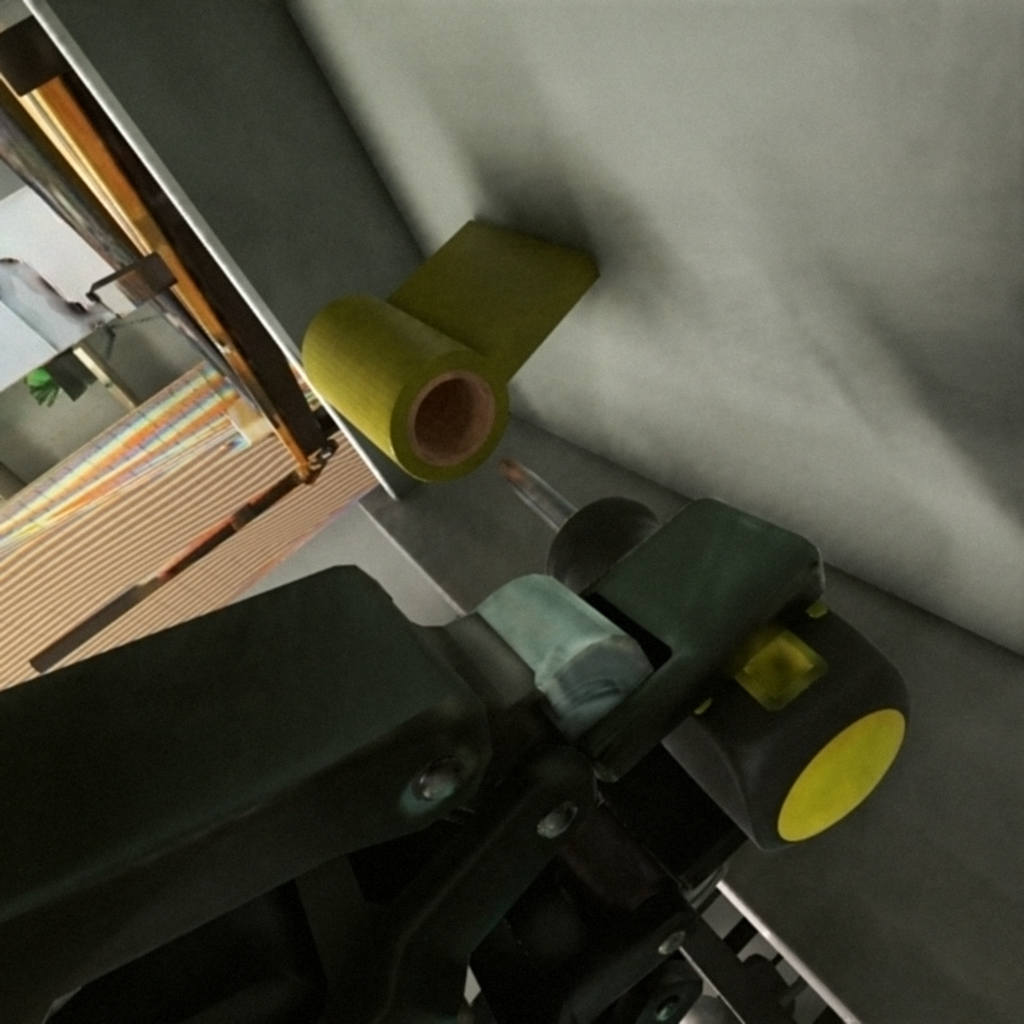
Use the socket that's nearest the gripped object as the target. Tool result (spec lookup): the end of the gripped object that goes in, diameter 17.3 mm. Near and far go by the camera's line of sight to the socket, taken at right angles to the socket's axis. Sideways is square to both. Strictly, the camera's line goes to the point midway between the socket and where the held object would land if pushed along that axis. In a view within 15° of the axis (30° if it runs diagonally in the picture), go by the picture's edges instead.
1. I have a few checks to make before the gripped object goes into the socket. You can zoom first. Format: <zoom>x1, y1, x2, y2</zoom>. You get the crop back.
<zoom>320, 300, 690, 670</zoom>
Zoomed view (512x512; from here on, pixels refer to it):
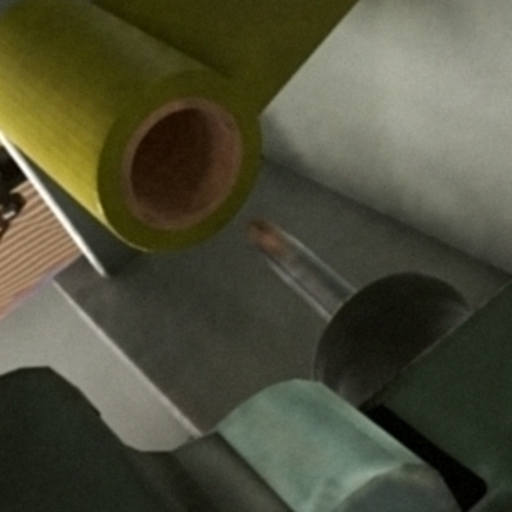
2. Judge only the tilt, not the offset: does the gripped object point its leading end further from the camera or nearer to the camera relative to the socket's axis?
further
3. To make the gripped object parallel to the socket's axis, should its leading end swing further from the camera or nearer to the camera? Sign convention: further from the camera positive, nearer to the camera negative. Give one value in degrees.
-5
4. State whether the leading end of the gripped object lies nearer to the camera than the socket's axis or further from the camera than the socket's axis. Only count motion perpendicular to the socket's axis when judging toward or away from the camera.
further
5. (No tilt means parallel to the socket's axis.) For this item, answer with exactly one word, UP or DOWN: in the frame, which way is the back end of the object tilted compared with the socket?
DOWN
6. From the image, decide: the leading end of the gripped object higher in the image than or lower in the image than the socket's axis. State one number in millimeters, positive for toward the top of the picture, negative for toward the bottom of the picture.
-1.2
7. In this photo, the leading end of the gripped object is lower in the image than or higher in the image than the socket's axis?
lower
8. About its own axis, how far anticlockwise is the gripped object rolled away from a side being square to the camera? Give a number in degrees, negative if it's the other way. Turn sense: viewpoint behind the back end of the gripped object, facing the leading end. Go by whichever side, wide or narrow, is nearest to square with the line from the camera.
-4
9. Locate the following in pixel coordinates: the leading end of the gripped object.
(249, 221)
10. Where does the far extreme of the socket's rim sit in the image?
(220, 192)
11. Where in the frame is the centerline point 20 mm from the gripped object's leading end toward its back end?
(306, 275)
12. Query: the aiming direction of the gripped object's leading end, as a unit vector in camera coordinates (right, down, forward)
[-0.45, -0.46, 0.76]
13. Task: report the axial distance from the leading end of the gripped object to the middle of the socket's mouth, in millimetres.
8.4 mm
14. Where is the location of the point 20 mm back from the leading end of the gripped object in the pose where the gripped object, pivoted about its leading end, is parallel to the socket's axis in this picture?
(319, 272)
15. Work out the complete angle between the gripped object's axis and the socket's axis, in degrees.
7°
